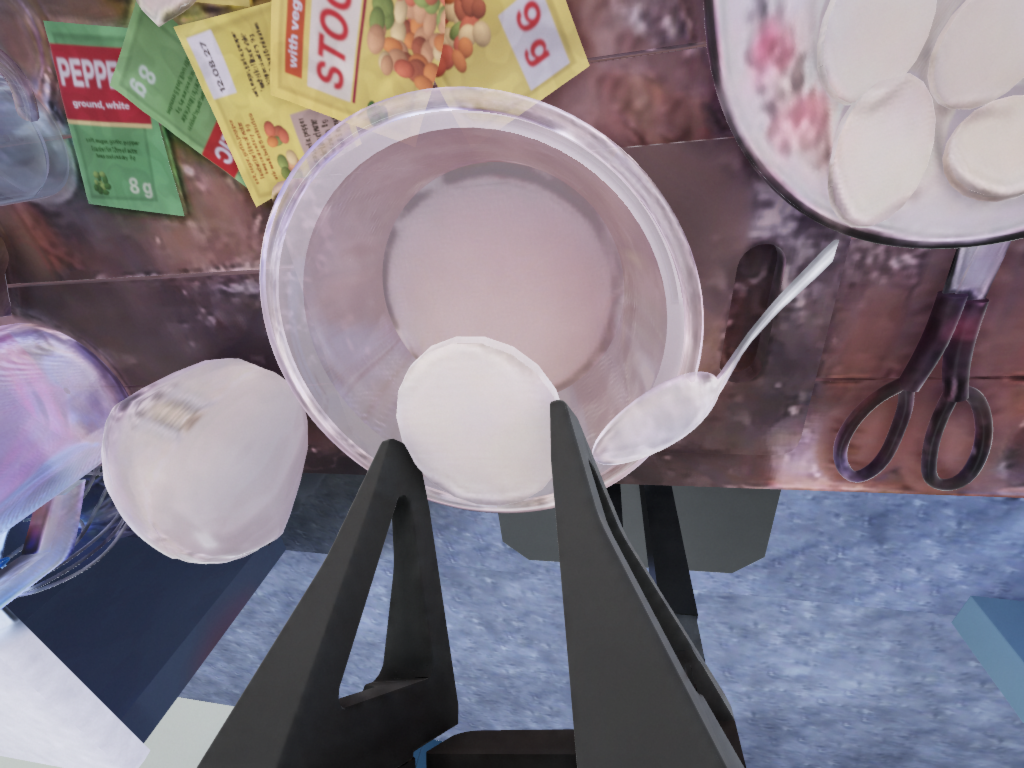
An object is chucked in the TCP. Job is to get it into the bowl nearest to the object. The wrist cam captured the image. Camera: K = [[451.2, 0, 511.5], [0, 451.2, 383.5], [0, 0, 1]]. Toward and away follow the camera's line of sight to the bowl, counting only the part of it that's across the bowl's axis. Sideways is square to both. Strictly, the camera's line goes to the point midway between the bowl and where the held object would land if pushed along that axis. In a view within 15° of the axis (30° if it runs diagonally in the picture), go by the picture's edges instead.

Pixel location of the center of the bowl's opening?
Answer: (468, 350)
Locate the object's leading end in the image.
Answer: (482, 422)
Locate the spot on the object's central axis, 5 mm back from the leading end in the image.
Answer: (478, 432)
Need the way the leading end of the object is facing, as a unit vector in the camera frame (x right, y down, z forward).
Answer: [0.15, -0.47, 0.87]
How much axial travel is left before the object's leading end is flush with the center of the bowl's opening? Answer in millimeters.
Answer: 59 mm
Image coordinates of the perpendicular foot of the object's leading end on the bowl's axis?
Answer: (420, 435)
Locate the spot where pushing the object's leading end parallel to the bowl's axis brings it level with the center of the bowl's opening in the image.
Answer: (514, 338)
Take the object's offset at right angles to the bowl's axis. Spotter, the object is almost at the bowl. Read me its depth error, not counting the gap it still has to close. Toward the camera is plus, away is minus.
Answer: +14 mm
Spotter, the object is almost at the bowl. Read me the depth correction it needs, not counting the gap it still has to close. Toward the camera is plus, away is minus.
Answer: -14 mm
